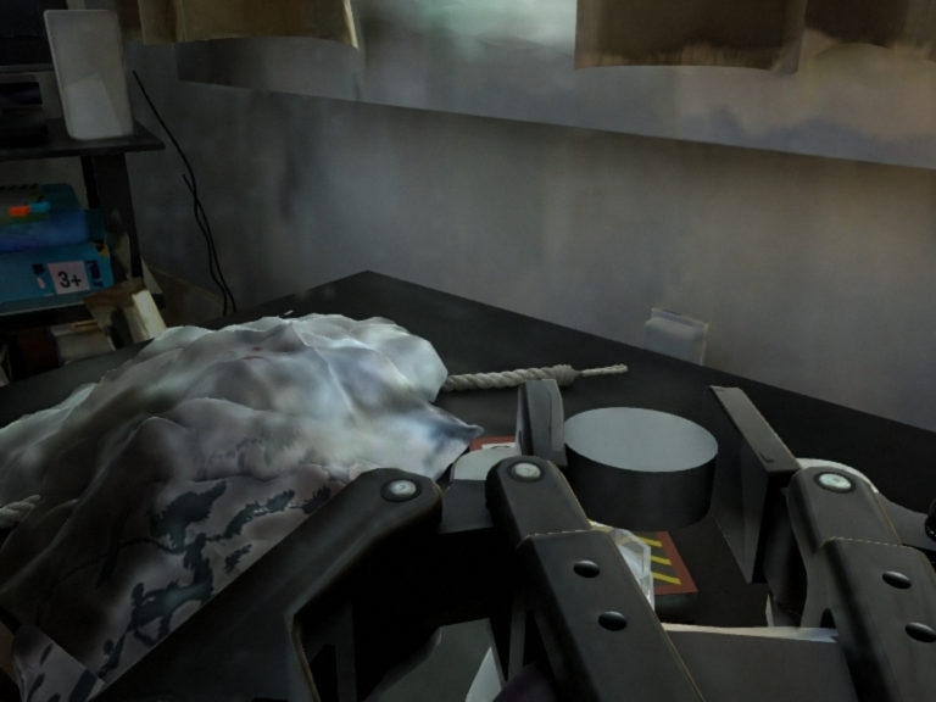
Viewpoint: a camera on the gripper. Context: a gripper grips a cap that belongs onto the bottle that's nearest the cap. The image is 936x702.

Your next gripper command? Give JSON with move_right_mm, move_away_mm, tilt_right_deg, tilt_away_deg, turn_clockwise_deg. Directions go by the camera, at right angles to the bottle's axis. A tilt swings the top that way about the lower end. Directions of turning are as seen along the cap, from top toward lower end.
{"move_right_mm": -6.3, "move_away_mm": 6.6, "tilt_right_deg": 0, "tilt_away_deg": -5, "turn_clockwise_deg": 0}
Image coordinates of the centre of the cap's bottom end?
(632, 492)
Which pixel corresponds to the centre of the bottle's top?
(595, 553)
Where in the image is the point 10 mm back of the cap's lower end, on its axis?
(637, 446)
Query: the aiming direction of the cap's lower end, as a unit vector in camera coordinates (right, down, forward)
[-0.02, 0.95, 0.32]
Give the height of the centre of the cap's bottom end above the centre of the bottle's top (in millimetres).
20.4 mm
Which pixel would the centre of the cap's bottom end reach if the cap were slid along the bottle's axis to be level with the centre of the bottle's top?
(624, 576)
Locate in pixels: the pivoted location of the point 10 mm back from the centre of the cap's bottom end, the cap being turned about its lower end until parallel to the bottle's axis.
(636, 448)
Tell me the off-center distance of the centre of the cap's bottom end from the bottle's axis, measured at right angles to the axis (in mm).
9.1 mm
